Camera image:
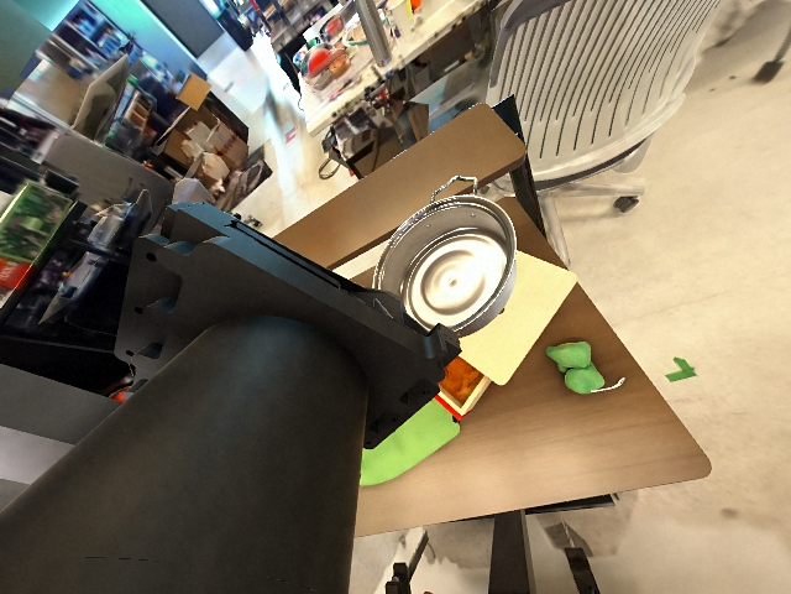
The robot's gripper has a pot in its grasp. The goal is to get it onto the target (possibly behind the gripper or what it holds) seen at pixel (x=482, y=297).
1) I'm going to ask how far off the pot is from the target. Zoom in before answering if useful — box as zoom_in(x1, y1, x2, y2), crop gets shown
zoom_in(270, 130, 700, 560)
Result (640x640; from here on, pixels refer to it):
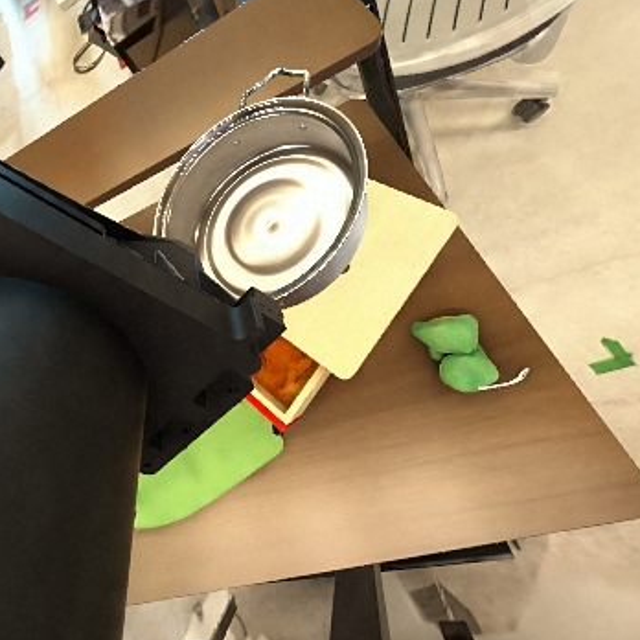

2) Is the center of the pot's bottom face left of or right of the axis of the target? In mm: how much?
left, 19.8 mm

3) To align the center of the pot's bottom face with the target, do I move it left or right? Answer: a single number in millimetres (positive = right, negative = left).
19.8

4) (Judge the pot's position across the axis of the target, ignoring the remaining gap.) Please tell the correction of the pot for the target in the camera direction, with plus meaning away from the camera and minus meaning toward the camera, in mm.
+27.1 mm

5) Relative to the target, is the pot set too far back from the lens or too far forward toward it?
Too far forward toward the lens, 27.1 mm.

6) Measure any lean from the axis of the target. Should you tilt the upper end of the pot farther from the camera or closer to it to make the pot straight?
closer

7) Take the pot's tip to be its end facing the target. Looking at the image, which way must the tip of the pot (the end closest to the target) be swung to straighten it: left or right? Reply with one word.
left

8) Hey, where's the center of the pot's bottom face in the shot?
(270, 225)

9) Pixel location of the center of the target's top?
(316, 249)

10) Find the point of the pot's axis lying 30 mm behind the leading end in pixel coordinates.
(239, 196)

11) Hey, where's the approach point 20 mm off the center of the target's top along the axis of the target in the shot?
(314, 241)

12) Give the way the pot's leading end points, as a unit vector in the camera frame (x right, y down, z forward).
[0.61, 0.37, 0.71]

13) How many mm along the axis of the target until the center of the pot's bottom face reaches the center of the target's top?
Hard to tell at this size: probably 130 to 162 mm. A closer look would help.

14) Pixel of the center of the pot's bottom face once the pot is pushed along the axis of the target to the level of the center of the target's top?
(304, 287)

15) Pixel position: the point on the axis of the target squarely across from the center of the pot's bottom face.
(291, 164)

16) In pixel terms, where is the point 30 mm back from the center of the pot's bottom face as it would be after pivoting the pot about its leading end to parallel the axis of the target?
(255, 198)
